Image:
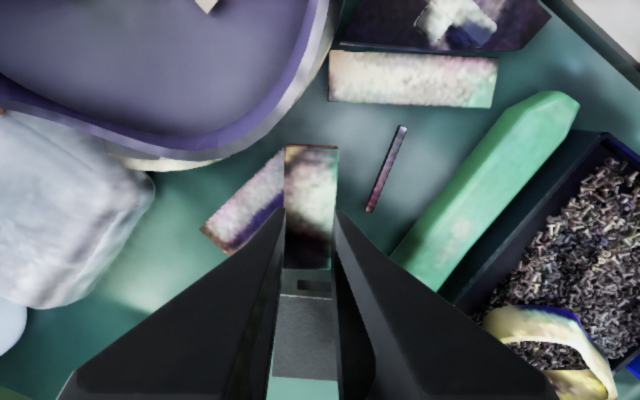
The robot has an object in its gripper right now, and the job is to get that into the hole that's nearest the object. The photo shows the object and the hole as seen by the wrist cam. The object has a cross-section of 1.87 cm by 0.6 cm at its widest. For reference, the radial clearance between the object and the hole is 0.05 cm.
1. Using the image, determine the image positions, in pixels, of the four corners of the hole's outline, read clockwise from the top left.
(297, 279), (344, 283), (346, 293), (296, 289)

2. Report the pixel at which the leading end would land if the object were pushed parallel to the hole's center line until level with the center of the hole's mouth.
(304, 285)

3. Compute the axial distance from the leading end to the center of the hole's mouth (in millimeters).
9.0

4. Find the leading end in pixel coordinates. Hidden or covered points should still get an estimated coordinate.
(306, 266)

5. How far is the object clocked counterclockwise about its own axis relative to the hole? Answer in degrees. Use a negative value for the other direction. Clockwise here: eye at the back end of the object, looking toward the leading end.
+1

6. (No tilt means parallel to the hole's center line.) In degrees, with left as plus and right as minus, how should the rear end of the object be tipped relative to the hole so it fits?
-3°

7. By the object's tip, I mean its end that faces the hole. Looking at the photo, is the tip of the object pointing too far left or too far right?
It's pointing too far right.

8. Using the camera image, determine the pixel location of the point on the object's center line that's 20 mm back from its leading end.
(308, 218)

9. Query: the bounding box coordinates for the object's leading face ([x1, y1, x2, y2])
[282, 261, 330, 270]

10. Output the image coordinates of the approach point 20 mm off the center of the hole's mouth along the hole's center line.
(327, 241)

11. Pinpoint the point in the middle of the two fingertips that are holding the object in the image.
(309, 221)
